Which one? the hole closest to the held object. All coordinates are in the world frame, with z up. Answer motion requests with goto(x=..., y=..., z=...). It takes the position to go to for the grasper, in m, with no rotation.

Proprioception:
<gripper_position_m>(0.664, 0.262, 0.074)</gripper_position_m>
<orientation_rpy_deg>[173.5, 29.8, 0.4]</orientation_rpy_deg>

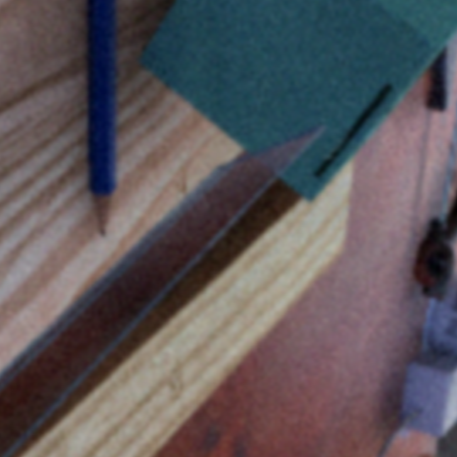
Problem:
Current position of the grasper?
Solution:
(0.664, 0.262, 0.074)
